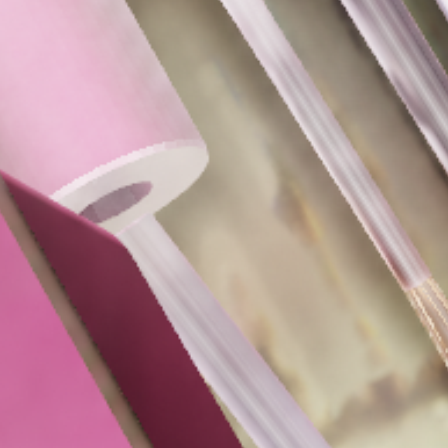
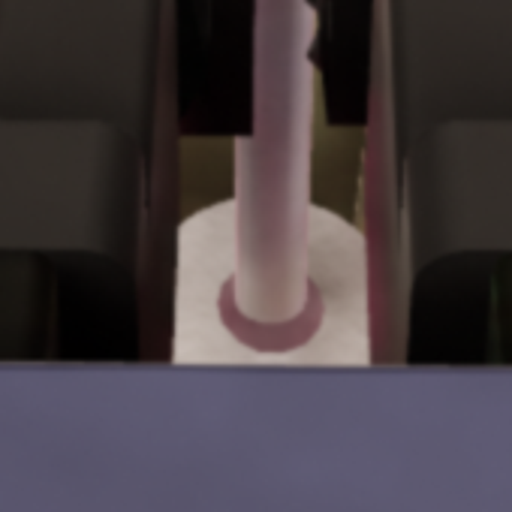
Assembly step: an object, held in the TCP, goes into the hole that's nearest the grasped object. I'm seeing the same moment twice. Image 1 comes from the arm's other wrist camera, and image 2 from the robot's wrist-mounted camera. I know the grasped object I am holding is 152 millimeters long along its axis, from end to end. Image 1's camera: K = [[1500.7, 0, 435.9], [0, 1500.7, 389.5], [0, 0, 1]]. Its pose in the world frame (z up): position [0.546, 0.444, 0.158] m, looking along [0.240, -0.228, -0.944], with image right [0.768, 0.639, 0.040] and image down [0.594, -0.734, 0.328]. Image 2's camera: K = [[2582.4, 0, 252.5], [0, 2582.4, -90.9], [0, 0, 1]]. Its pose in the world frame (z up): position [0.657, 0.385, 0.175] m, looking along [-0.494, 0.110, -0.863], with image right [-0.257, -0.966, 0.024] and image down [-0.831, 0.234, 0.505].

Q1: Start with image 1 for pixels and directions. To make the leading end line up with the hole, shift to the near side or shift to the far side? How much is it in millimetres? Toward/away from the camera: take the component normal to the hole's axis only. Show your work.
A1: Image 1: leading end at (126, 228), hole at (112, 204)
Image 2: leading end at (270, 299), hole at (270, 306)
Let g be the gap along the axis, d the offset away from image 1's camera, and s the offset to the right in image 1
s ≈ 0.0 mm
In image 1 it looks 2.2 mm out along the axis: 0.96 g + 0.27 d = 2.2
In image 2 it looks 0.4 mm out along the axis: 0.5 g + 0.86 d + 0.1 s = 0.4
Solving: g = 2.6 mm, d = -1.0 mm
So: 1.0 mm to the far side
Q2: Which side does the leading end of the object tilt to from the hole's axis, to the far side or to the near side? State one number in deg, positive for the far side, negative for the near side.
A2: -18
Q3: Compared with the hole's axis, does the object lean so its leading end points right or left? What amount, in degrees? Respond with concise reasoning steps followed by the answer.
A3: Leading end at (126, 228)
10 mm back along its center line: (201, 325)
If it were straight, that would be at (185, 335)
The difference has a component of 19.6 px right
At about 12.3 px/mm, that's 19.6 / 12.3 = 1.6 mm
Its tail end leans asin(1.6 / 10) = 9° that way, so its leading end points left
So: 9° left
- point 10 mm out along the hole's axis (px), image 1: (171, 310)
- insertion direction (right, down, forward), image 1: [-0.49, -0.87, 0.06]
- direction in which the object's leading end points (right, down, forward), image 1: [-0.58, -0.78, -0.26]
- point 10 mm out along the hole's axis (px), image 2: (284, 230)
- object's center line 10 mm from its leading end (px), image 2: (271, 183)
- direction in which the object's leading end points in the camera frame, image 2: [0.00, 0.84, 0.54]
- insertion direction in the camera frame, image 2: [-0.08, 0.62, 0.78]
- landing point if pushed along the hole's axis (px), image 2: (267, 318)
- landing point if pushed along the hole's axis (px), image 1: (111, 201)
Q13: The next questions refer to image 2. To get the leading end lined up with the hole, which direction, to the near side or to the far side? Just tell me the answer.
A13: far side
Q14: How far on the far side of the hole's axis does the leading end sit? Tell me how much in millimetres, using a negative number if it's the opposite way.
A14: -1.0
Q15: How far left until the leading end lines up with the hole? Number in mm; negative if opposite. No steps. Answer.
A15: -0.1
